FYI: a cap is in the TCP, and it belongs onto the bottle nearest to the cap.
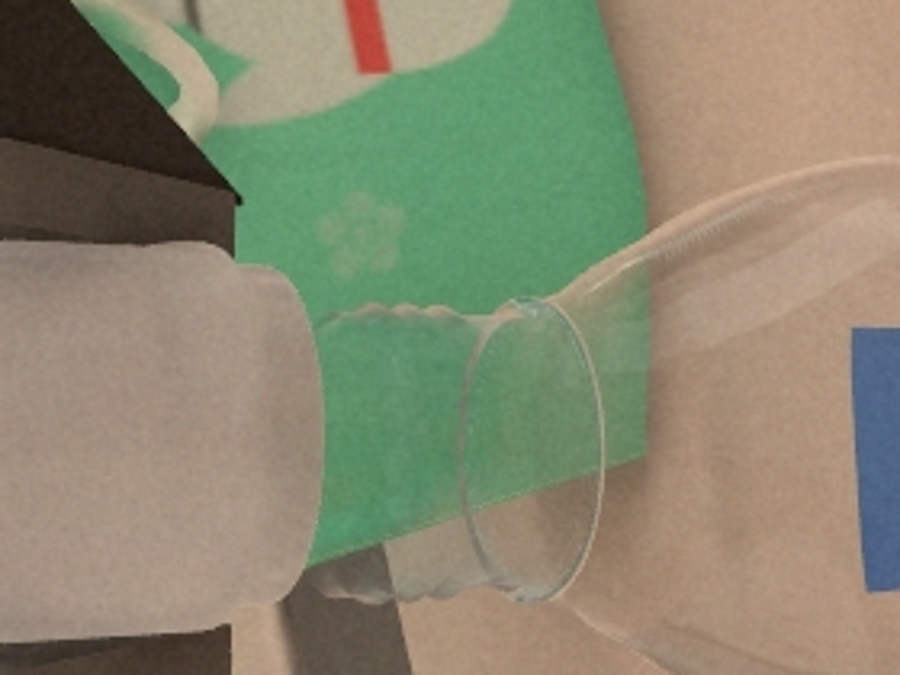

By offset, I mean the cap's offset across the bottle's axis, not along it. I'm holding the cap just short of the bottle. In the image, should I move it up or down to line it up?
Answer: down
